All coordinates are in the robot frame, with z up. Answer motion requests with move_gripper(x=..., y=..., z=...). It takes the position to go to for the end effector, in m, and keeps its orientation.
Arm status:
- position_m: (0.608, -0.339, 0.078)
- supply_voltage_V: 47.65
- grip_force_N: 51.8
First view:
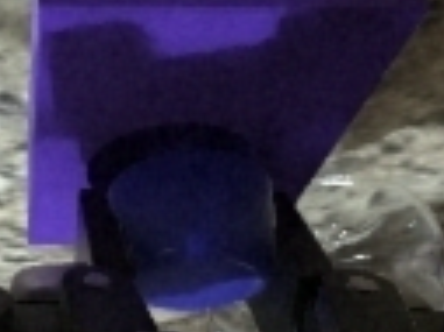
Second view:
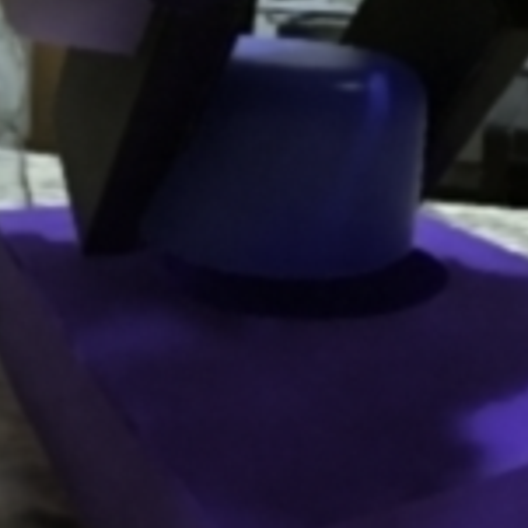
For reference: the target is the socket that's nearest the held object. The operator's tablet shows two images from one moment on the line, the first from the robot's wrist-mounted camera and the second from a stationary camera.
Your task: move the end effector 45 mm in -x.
move_gripper(x=0.563, y=-0.339, z=0.078)
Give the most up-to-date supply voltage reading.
47.65 V
